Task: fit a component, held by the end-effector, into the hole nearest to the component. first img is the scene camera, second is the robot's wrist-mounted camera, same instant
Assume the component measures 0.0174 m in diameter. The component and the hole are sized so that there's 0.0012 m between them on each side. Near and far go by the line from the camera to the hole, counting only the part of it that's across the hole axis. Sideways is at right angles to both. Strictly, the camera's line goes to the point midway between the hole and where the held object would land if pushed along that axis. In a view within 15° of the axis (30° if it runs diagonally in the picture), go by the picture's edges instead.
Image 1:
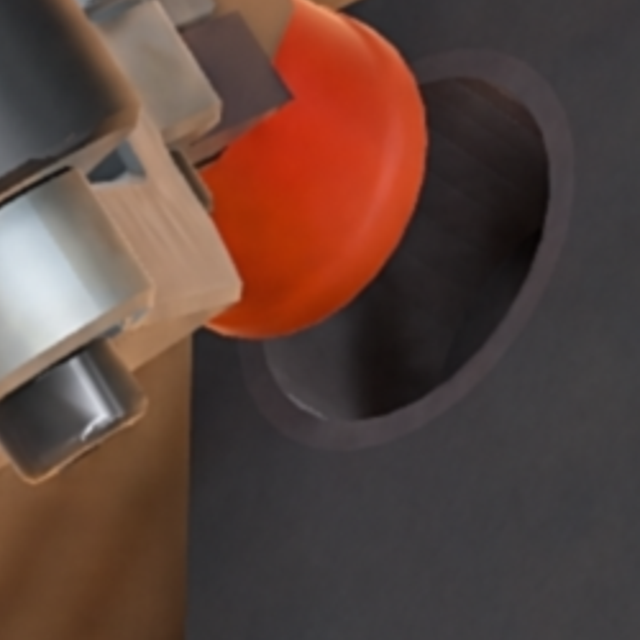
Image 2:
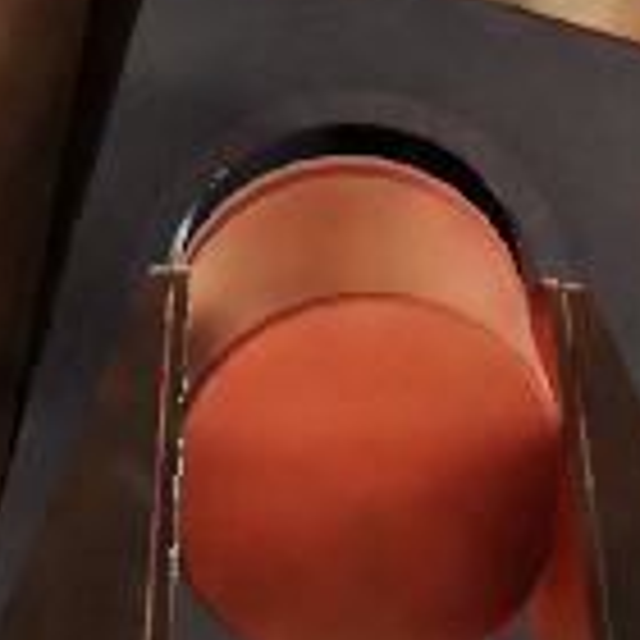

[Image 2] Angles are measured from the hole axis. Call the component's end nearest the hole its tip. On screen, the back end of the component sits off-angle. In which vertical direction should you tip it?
Up
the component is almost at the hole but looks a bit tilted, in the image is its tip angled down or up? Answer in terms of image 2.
its tip is angled up.
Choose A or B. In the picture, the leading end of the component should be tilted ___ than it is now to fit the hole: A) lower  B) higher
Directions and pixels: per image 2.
A
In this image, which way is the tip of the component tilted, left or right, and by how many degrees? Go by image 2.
Left, 2 degrees
